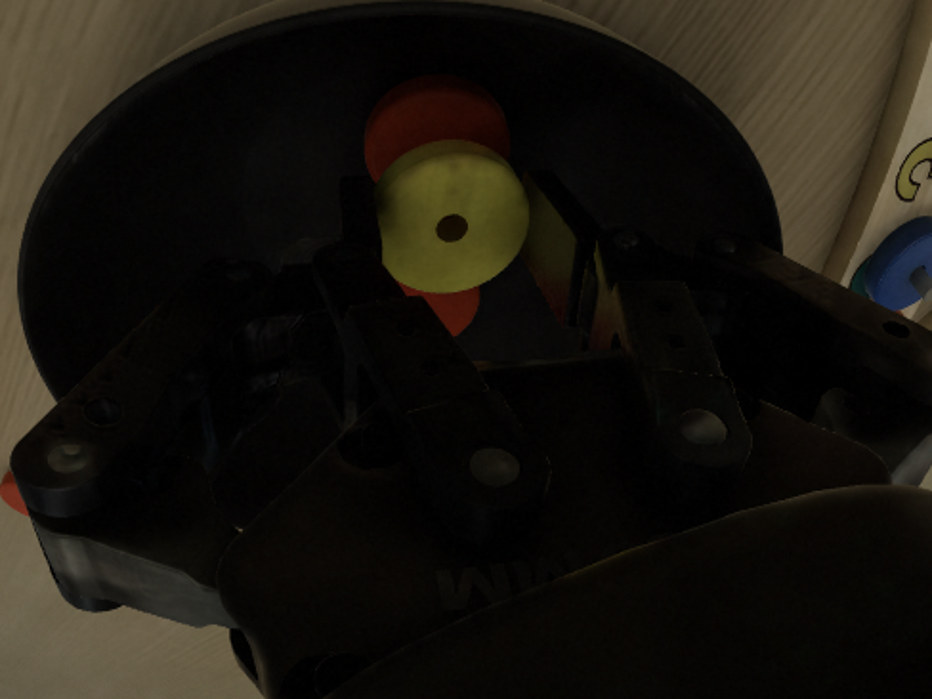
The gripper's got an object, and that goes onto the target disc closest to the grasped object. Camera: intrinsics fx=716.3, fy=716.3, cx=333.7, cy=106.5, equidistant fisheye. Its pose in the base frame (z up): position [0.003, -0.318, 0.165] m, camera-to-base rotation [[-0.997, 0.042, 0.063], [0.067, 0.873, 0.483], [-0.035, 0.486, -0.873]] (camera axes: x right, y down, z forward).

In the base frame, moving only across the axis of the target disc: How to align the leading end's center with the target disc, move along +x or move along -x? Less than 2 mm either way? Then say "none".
none
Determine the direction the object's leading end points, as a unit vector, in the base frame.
[0.09, 0.14, -0.99]
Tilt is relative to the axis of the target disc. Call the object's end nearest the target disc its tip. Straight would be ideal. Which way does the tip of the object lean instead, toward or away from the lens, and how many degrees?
Away from the lens, 7°
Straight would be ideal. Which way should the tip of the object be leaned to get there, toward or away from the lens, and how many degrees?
Toward the lens, 7°
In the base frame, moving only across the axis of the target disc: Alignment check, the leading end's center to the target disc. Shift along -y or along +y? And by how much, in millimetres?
6.7 mm -y
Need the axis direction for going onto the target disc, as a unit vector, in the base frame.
[0.00, 0.00, -1.00]
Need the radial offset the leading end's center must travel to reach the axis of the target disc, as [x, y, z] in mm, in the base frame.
[0.3, -6.7, 0.0]
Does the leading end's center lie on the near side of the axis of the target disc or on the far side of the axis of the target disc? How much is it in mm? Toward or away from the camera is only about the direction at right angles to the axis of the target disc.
6.7 mm to the far side
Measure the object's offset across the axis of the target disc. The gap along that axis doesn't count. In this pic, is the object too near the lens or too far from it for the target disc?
Too far
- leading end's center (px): (444, 208)
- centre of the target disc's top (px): (439, 155)
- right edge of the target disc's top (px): (510, 143)
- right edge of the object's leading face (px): (519, 191)
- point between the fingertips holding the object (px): (444, 208)
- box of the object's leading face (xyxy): [367, 137, 519, 272]
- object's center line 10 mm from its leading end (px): (452, 229)
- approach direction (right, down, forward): [0.03, -0.49, 0.87]
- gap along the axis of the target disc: 13.2 mm
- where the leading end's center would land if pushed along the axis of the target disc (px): (440, 177)
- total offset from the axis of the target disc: 6.7 mm
